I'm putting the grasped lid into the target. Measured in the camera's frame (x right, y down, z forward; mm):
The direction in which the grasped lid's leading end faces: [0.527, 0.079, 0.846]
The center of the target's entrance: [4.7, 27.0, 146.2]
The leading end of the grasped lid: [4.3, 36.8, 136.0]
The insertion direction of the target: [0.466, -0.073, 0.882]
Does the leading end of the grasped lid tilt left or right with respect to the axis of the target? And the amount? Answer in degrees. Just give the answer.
4.4° right
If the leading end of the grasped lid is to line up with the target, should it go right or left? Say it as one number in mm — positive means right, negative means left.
-4.7
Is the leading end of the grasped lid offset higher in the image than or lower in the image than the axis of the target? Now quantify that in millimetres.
9.0 mm lower
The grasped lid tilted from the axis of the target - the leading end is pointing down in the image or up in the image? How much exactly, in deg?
8.5° down
